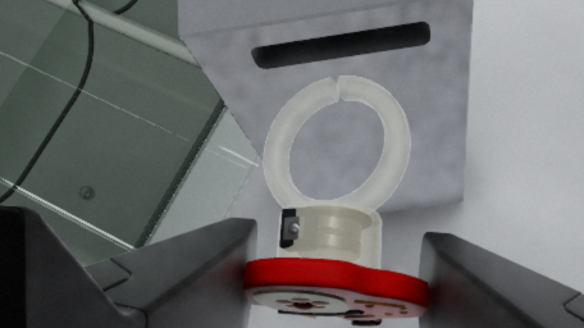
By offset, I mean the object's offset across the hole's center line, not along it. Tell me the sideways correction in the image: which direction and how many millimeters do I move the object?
Right, 0.9 mm

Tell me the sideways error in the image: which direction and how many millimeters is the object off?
Left, 0.9 mm

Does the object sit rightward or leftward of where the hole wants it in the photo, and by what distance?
Leftward, 0.9 mm

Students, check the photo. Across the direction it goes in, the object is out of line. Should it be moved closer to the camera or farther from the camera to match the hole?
Closer

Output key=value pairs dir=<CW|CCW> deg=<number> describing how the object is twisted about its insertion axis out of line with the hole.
dir=CCW deg=17

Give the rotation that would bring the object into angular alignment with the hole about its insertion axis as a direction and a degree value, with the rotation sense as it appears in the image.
clockwise 17 deg

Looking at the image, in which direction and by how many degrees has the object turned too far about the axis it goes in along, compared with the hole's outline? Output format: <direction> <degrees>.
counterclockwise 17

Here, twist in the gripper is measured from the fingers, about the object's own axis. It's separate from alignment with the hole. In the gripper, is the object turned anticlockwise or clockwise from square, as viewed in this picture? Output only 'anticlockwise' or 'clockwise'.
anticlockwise

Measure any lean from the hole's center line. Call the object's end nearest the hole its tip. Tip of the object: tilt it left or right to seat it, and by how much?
Left by 9°

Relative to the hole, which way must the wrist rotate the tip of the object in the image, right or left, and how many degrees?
Left, 9 degrees
